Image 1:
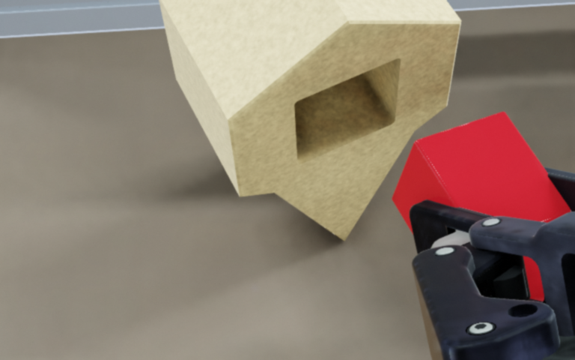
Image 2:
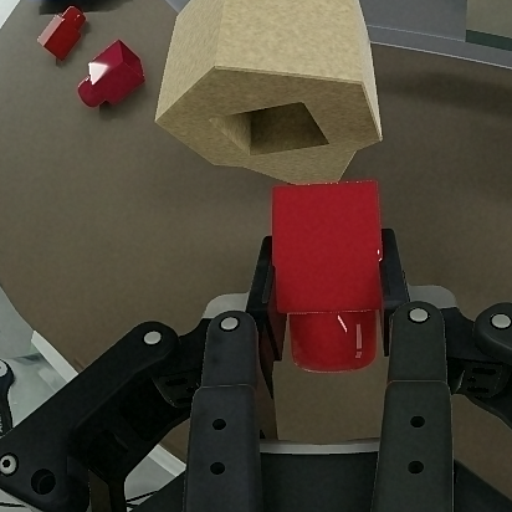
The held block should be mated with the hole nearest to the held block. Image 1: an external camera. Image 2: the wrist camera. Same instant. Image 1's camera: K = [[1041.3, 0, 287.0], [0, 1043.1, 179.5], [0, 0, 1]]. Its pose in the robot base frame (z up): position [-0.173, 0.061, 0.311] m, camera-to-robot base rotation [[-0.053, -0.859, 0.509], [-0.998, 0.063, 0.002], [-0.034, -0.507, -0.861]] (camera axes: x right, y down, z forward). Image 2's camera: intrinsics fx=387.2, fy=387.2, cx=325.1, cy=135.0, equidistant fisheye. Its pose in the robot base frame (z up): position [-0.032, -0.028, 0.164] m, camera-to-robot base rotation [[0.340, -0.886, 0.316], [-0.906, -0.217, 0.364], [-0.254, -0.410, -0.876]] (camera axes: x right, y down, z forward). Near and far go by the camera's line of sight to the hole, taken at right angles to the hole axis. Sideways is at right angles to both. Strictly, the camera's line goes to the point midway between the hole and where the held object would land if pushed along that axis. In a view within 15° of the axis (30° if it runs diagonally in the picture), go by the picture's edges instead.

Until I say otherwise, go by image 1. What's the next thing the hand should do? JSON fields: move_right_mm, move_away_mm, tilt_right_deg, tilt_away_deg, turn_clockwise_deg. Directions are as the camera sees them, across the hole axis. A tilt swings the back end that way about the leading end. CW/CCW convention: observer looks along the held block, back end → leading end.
{"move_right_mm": -18.2, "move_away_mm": -8.2, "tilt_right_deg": 1, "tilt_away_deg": -1, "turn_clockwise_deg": -10}
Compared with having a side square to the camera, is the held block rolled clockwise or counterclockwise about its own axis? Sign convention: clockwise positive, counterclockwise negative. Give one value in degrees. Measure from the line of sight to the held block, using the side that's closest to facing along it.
+31
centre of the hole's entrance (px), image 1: (347, 113)
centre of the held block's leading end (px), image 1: (446, 156)
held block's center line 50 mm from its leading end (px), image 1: (535, 293)
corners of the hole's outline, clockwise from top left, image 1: (294, 102), (400, 56), (394, 122), (297, 165)
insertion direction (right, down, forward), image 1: [-0.44, -0.77, 0.47]
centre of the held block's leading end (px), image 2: (327, 196)
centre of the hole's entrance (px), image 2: (272, 132)
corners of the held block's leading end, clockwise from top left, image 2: (271, 185), (377, 179), (373, 205), (289, 209)
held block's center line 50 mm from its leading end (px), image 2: (333, 347)
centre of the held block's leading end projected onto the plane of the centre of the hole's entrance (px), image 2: (324, 126)
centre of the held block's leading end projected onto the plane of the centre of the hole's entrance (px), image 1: (403, 91)
